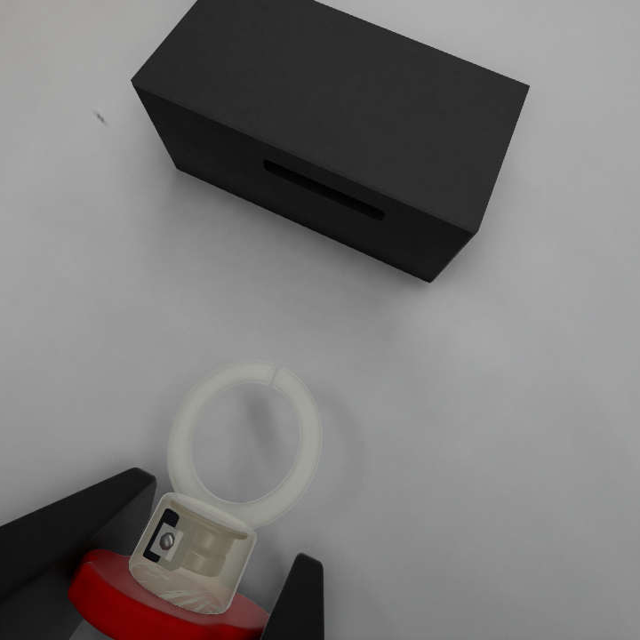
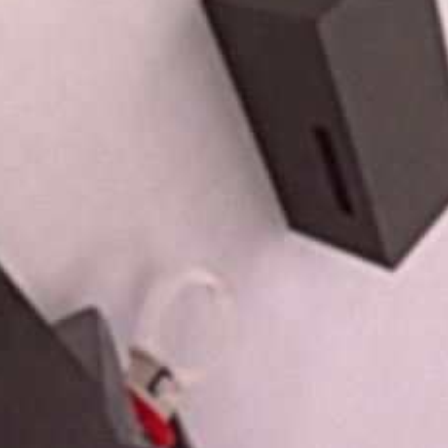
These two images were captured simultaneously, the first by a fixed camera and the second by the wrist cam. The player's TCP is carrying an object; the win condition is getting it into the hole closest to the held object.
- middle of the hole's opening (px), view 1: [322, 190]
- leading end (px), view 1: [278, 366]
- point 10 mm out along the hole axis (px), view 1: [297, 238]
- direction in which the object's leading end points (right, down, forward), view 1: [0.37, -0.80, 0.47]
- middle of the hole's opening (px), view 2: [333, 171]
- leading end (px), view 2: [224, 282]
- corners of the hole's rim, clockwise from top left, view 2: [309, 122], [327, 127], [355, 217], [338, 211]
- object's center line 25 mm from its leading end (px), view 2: [144, 383]
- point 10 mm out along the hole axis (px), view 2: [301, 204]
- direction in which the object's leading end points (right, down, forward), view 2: [0.57, -0.74, 0.36]
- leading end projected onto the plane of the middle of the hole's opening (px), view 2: [317, 186]
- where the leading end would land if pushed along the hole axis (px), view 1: [351, 218]

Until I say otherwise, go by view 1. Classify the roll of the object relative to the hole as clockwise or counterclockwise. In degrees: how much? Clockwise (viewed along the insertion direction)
counterclockwise, 7.9°

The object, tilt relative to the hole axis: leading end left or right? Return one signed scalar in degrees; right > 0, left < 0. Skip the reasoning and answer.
-1.4

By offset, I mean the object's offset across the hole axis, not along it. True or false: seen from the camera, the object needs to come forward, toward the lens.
True

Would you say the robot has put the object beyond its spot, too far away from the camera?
Yes

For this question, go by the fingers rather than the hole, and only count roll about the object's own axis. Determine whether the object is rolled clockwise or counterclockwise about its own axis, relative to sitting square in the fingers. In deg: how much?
counterclockwise, 0.9°

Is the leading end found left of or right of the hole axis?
right

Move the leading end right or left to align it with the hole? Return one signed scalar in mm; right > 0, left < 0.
-6.9

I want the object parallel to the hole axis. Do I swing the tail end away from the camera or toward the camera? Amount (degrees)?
away, 5.1°

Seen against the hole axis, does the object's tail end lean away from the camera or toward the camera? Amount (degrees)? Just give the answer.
toward, 5.1°

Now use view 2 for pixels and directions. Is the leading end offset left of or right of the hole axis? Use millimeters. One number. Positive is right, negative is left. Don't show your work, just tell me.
-0.2

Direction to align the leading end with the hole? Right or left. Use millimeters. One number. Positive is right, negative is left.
0.2
